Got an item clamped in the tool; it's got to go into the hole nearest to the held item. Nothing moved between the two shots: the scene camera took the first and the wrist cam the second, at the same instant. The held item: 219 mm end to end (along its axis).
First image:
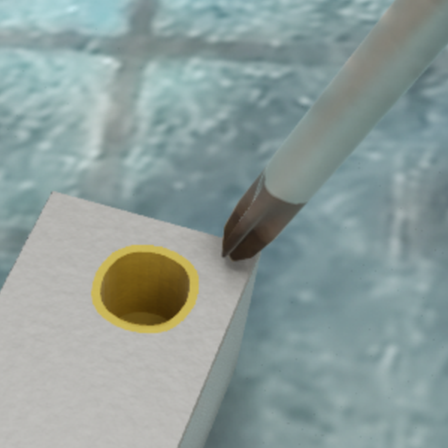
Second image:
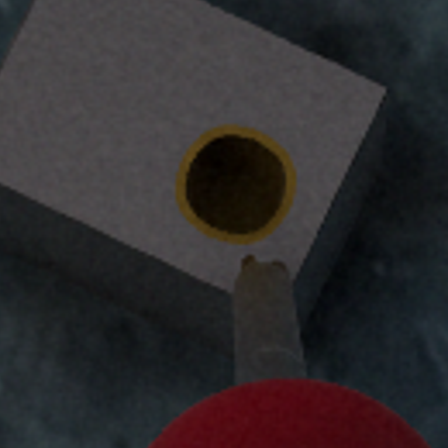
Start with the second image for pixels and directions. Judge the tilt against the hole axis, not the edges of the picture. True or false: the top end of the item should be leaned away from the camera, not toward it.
True
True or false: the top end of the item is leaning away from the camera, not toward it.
False
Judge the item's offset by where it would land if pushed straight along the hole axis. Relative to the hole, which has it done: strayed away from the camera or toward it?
toward
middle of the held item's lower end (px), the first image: [228, 254]
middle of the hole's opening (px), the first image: [144, 287]
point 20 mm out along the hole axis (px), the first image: [149, 179]
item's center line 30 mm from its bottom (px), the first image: [389, 60]
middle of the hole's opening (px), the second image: [235, 184]
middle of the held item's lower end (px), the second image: [260, 272]
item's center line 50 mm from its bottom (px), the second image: [268, 352]
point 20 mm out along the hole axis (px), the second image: [233, 125]
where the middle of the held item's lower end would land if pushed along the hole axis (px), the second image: [260, 276]
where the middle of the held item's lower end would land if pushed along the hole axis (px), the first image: [226, 263]
